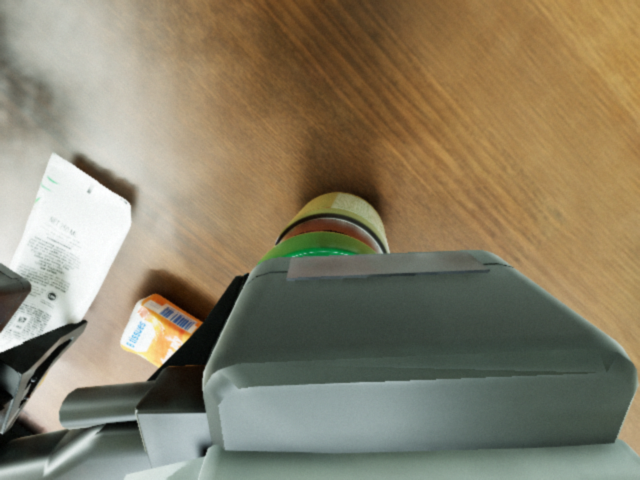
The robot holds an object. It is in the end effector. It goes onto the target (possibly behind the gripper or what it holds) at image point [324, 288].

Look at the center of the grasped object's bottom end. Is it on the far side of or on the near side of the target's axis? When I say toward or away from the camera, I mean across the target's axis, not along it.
Far side
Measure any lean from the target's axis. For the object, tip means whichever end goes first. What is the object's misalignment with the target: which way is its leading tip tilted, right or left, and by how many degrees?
Left, 9 degrees
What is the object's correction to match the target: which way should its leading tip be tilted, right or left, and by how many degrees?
Right, 9 degrees
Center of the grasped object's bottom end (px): (321, 301)
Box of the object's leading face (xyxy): [247, 231, 394, 361]
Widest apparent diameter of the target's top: 124 px
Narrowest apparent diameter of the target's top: 109 px
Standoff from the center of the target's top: 9.6 mm
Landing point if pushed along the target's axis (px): (324, 291)
